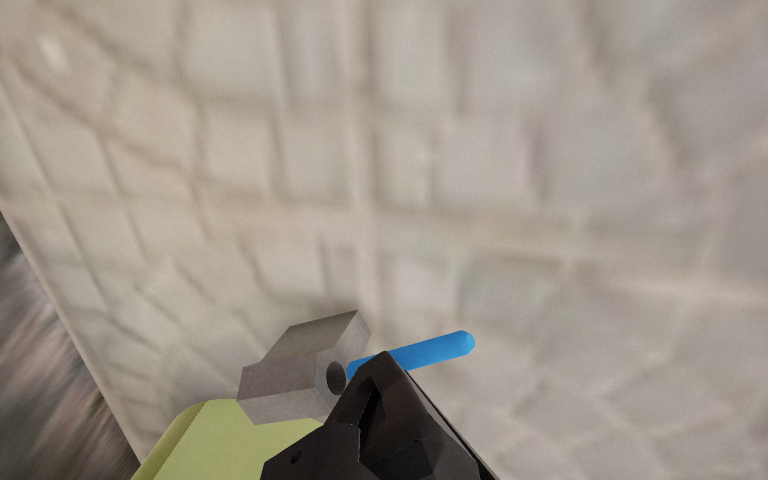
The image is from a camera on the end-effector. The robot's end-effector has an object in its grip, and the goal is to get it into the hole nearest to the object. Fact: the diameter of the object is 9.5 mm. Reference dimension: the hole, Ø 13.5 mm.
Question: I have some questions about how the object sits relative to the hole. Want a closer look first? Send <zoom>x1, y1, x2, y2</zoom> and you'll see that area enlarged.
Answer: <zoom>280, 310, 420, 450</zoom>
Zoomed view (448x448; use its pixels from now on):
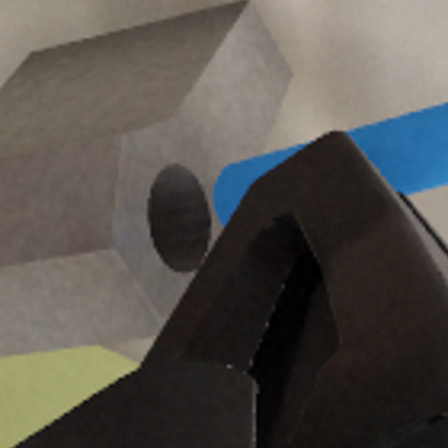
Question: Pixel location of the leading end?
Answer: (235, 202)
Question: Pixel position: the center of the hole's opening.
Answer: (180, 218)
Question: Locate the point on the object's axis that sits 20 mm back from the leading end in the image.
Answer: (354, 169)
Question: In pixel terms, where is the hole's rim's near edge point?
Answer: (148, 223)
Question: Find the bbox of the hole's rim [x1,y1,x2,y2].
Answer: [147, 164, 210, 273]
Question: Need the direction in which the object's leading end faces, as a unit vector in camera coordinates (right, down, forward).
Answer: [-0.75, 0.35, 0.56]
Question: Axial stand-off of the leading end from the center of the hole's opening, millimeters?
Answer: 6.6 mm
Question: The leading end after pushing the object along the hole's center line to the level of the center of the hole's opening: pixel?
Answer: (193, 209)
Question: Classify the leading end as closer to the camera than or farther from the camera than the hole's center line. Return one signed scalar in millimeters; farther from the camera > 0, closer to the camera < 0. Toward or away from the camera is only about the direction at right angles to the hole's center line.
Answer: 3.2
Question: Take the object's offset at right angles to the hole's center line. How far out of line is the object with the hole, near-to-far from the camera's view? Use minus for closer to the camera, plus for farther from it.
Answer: +3.2 mm
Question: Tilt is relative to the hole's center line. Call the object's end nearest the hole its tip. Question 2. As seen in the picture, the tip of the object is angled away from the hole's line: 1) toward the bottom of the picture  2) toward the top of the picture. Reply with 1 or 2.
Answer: 1
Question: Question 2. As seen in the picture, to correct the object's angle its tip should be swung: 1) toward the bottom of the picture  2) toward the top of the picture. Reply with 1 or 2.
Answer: 2
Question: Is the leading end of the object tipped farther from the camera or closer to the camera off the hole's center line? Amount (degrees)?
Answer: 9° farther
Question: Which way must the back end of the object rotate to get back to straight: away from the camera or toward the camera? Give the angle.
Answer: Away from the camera, 9°
